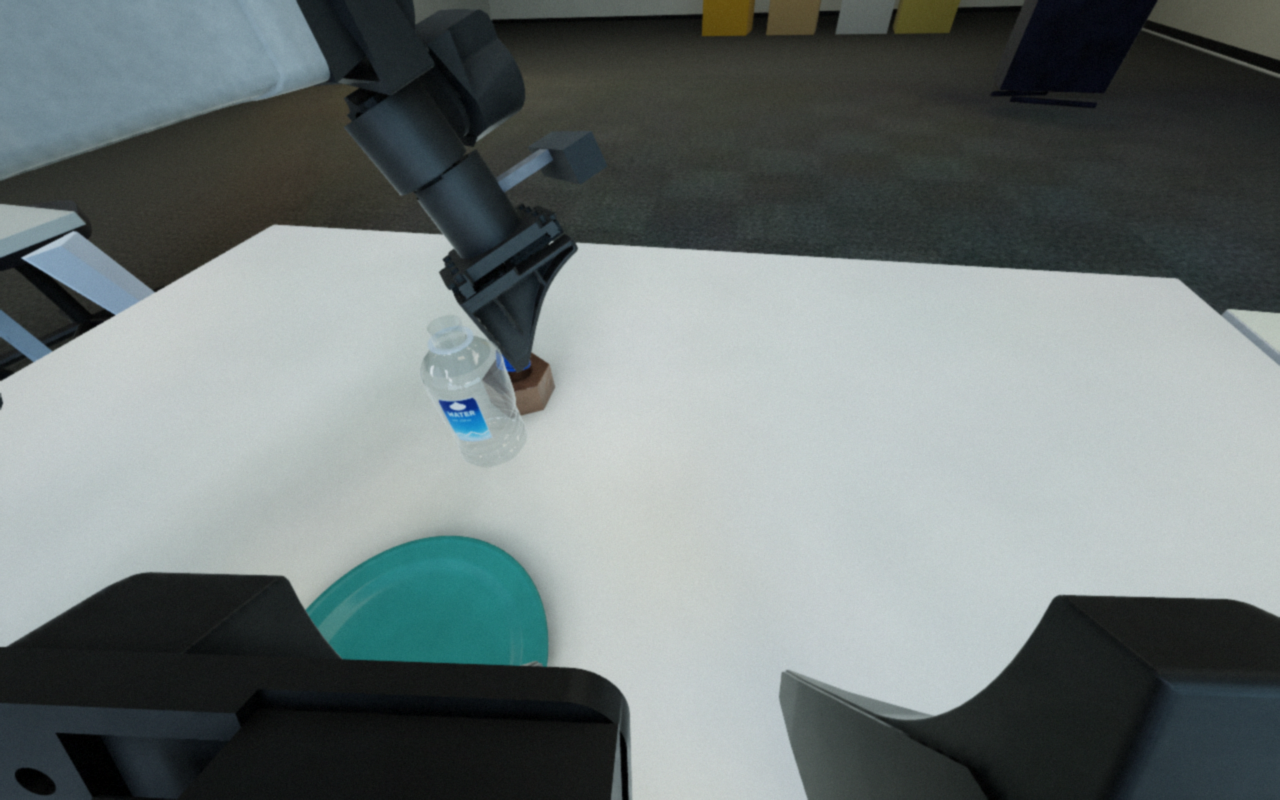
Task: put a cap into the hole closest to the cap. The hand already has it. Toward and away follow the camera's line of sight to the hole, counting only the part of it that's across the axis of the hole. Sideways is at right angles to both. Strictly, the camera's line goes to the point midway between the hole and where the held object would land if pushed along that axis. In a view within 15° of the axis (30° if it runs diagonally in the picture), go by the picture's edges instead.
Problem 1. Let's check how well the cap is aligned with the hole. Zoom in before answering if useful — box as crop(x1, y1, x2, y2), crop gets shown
crop(450, 320, 550, 420)
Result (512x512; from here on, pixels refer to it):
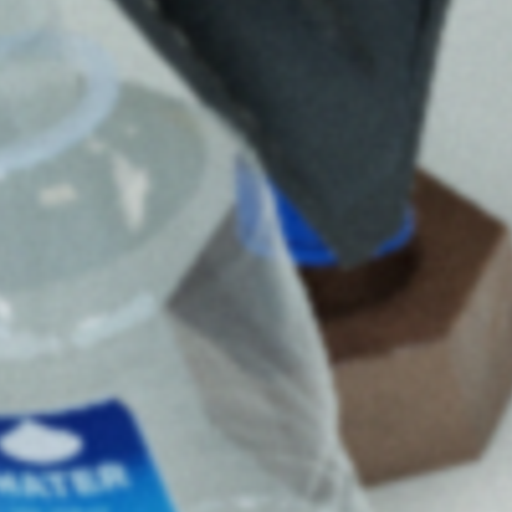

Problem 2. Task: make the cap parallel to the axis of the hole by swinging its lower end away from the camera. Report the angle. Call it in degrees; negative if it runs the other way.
15

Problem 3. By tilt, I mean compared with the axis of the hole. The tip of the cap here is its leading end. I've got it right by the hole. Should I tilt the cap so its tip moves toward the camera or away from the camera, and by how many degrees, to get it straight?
Tip away from the camera, 15°

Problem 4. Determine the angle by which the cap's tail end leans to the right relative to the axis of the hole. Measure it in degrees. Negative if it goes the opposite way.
12

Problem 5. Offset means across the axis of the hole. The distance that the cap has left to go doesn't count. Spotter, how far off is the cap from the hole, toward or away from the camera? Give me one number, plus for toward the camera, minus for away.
+6.1 mm

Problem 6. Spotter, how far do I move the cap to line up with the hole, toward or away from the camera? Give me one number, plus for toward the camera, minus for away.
-6.1 mm
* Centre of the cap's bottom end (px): (326, 231)
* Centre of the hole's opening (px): (337, 263)
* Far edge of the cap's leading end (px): (311, 201)
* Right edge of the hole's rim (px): (420, 239)
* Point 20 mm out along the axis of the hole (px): (310, 179)
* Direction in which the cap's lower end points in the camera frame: [-0.06, 0.89, 0.45]
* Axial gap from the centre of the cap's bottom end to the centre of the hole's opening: 12.7 mm
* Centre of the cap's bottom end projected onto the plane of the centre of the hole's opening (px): (343, 283)
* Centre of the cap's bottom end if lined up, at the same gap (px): (320, 211)
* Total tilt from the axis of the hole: 19 degrees
